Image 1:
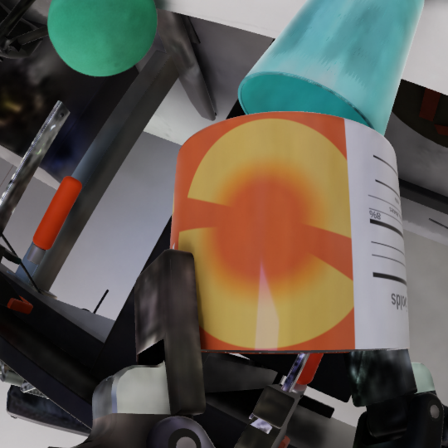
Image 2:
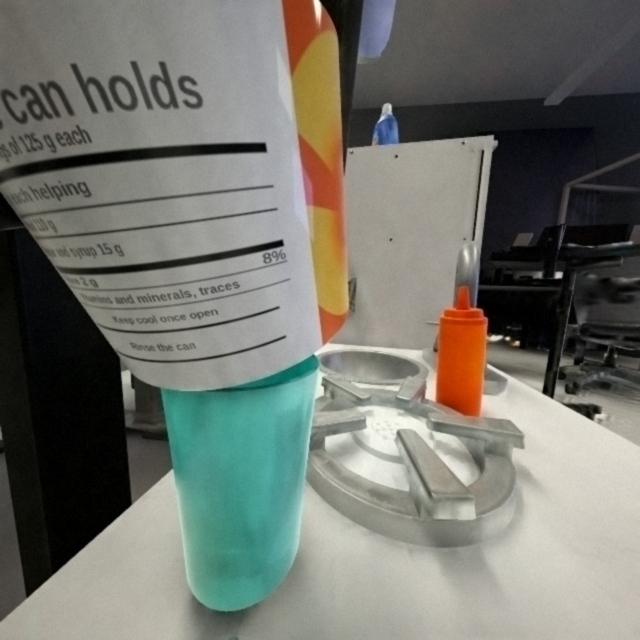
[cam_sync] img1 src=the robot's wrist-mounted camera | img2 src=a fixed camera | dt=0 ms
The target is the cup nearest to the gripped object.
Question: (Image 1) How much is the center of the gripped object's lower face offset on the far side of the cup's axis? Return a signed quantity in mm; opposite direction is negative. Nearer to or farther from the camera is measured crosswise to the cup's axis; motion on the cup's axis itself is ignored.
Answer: -0.7
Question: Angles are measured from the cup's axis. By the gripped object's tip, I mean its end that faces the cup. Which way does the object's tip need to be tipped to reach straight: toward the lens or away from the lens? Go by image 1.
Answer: Toward the lens, by 4.9°.
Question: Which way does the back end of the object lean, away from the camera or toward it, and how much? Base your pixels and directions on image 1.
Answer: Toward the camera, 4.9 degrees.
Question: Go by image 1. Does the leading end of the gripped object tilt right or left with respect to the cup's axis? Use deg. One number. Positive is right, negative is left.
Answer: -25.4
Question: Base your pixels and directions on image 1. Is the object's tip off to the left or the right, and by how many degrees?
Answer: The left, 25.4°
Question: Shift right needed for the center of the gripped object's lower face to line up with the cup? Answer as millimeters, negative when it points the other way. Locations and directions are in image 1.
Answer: -0.2
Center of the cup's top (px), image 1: (306, 124)
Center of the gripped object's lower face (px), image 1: (286, 163)
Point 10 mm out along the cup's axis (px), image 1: (292, 150)
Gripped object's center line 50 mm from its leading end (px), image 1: (287, 334)
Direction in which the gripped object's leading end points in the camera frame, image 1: [0.00, -0.94, 0.35]
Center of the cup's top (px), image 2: (247, 359)
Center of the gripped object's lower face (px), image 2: (248, 314)
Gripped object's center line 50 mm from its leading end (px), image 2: (186, 110)
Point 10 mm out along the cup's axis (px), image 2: (247, 329)
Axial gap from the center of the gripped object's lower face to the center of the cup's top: 15.0 mm
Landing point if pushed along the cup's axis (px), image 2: (248, 359)
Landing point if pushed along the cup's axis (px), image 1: (307, 124)
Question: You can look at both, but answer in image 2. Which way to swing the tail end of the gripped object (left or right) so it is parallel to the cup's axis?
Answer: Right
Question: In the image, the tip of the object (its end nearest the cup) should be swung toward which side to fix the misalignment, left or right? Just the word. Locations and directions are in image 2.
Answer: left
